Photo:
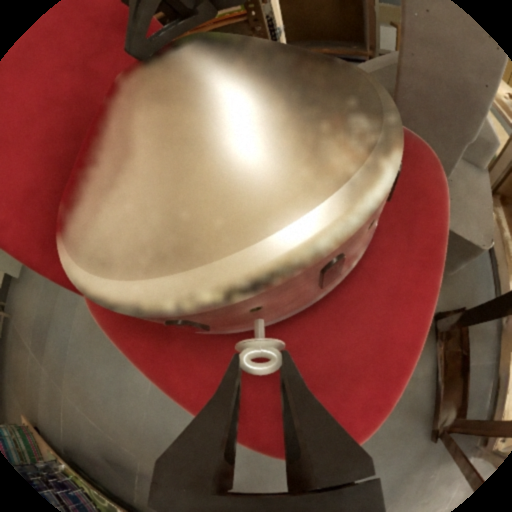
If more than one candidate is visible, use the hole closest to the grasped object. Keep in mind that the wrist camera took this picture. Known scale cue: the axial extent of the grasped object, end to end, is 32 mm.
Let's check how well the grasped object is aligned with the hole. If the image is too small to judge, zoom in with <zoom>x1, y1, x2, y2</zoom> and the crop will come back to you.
<zoom>230, 290, 330, 390</zoom>
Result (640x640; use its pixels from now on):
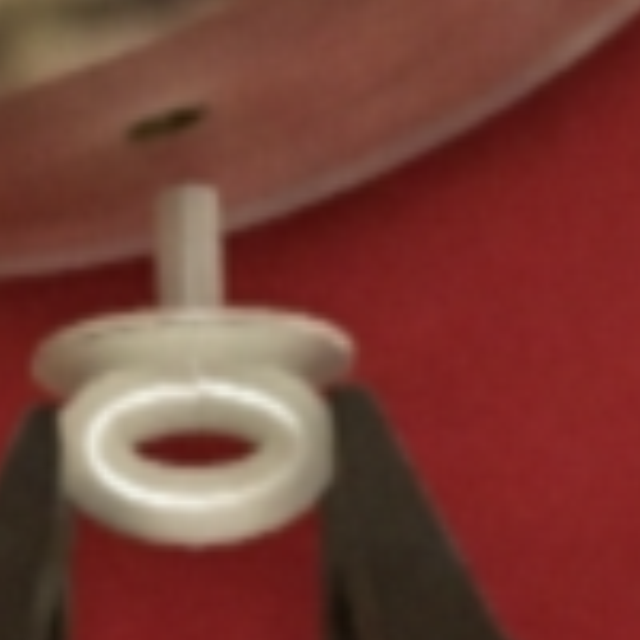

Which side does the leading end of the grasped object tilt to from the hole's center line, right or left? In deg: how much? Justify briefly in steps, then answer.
Leading end at x=186, y=197
30 mm back along its center line: x=198, y=525
If it were straight, that would be at x=291, y=513
The difference has a component of 88.3 px left
At about 12.01 px/mm, that's 88.3 / 12.01 = 7.4 mm
Its back end leans asin(7.4 / 30) = 14° that way, so its leading end points right
So: 14° right

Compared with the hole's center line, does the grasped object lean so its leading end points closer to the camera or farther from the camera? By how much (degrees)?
15° farther

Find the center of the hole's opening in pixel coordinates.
x=166, y=126

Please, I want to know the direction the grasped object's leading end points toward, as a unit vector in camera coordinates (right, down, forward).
[-0.03, -0.76, 0.65]

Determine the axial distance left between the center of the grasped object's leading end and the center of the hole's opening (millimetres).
5.1

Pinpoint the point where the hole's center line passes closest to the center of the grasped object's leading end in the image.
x=184, y=181

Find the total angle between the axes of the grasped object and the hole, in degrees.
20
